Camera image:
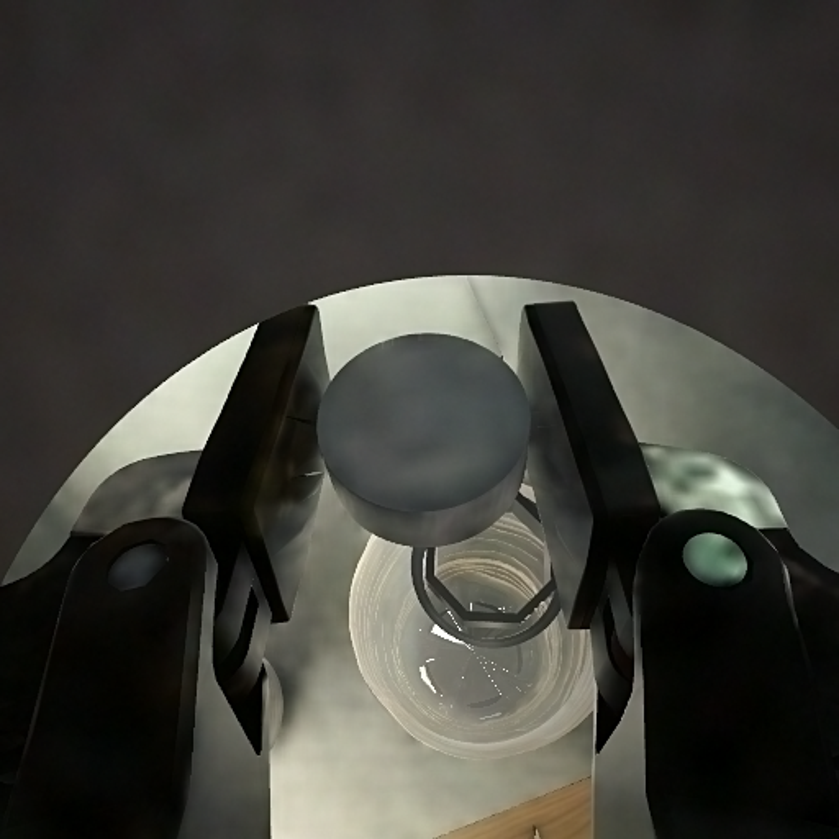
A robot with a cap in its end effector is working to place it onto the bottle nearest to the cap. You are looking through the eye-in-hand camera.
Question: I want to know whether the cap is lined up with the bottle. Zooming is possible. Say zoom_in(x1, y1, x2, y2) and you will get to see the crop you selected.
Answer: zoom_in(190, 290, 640, 740)
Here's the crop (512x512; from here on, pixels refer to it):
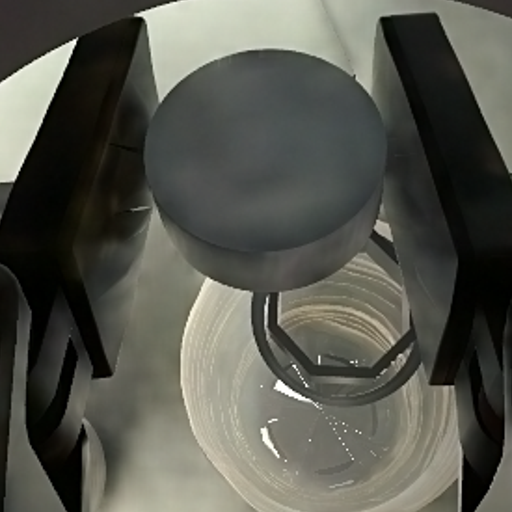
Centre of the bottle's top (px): x=343, y=299
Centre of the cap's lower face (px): x=269, y=188
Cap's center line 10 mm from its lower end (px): x=264, y=144
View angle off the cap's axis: 30 degrees
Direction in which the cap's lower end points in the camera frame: [0.07, 0.55, 0.84]
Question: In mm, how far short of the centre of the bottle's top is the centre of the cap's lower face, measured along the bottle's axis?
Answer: Hard to tell when looking along the axis: roughly 12 to 23 mm. A look from the side would help.
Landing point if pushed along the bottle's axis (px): x=275, y=229
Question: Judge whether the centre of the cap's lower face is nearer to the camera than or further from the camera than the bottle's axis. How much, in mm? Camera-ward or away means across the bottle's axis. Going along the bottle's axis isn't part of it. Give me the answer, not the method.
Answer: Further, 10.0 mm
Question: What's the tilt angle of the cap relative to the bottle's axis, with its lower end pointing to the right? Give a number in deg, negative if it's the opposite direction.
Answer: +1
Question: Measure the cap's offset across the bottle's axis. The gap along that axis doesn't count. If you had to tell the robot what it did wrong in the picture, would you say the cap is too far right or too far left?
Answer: I'd say it's too far left.
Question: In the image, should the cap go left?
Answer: No
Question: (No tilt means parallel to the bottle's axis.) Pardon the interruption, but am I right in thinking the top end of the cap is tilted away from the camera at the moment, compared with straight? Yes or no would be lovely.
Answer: Yes
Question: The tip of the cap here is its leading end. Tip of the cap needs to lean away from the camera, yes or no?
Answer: Yes
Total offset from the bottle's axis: 14.0 mm
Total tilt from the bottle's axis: 8 degrees
